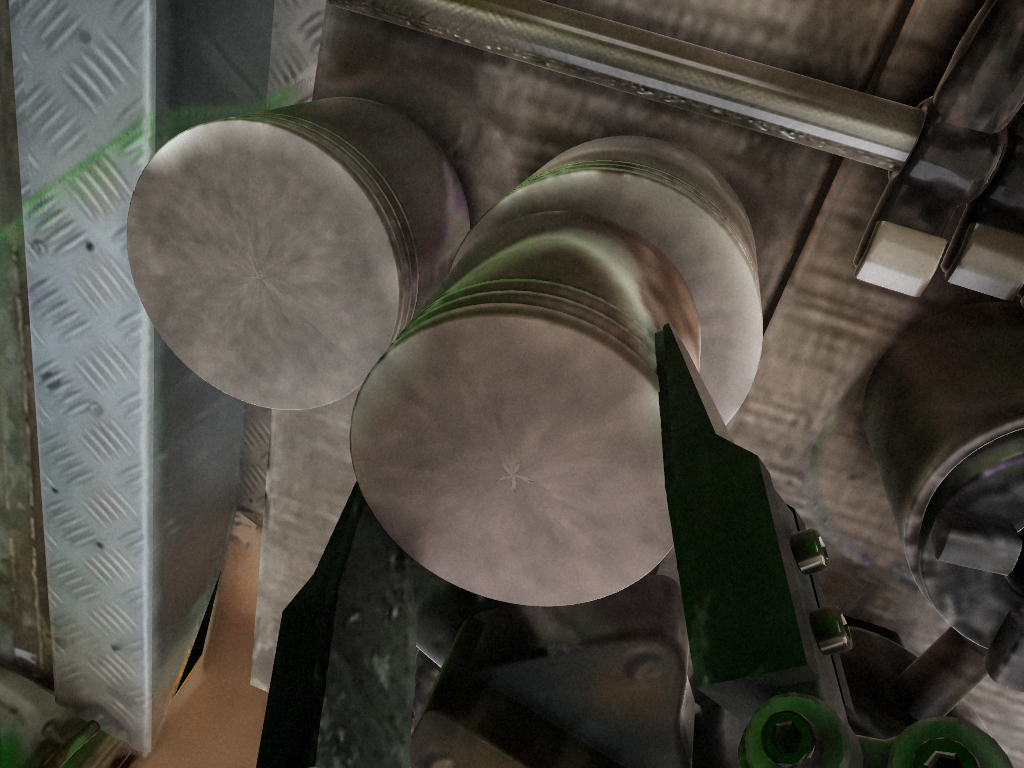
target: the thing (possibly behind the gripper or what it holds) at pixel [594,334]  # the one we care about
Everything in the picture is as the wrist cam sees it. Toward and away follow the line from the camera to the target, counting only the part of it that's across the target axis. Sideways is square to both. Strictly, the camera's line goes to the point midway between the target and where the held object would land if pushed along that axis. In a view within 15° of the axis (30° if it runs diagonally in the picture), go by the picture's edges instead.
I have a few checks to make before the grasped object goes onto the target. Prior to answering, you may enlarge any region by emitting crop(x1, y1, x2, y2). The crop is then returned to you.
crop(330, 0, 920, 590)
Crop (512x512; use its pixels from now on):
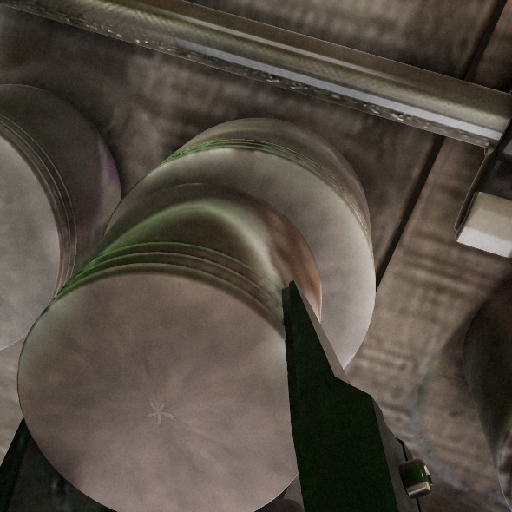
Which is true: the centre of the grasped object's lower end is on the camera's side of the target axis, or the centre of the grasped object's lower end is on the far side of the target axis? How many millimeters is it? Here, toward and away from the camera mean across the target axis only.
Camera's side, 4.8 mm
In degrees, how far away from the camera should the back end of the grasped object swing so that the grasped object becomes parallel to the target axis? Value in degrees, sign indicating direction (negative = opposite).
-4
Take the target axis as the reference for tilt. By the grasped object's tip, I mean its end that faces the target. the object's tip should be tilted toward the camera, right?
no
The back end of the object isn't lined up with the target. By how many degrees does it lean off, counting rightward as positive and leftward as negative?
+3°
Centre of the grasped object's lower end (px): (205, 293)
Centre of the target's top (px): (229, 290)
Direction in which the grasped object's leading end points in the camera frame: [0.22, -0.47, 0.85]
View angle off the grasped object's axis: 27°
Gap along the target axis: 20.4 mm
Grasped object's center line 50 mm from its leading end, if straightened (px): (156, 387)
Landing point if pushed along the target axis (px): (218, 267)
